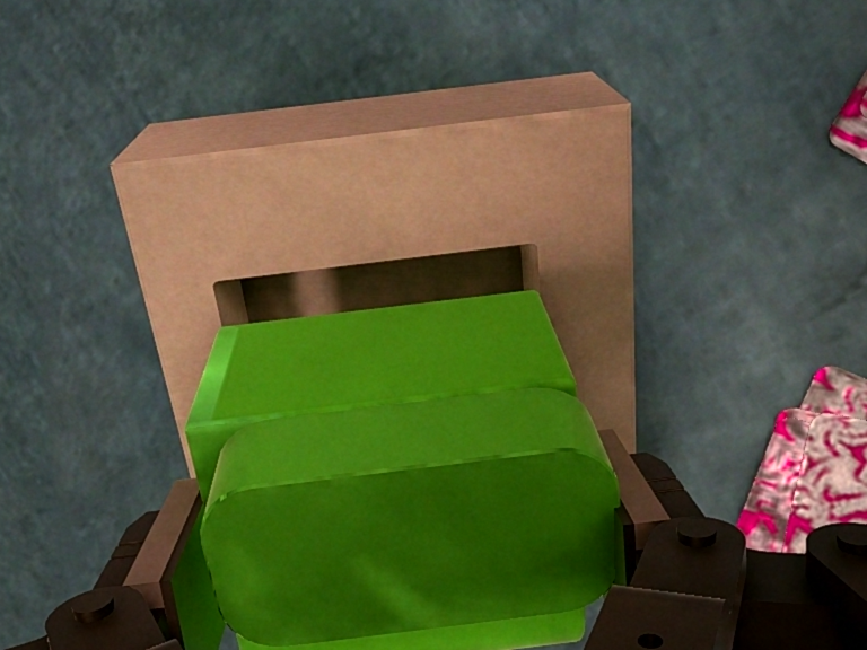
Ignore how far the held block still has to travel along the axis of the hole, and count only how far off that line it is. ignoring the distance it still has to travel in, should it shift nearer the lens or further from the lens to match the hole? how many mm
nearer the lens, 4.0 mm
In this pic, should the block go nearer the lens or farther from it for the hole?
Nearer
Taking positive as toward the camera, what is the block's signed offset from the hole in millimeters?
-4.0 mm
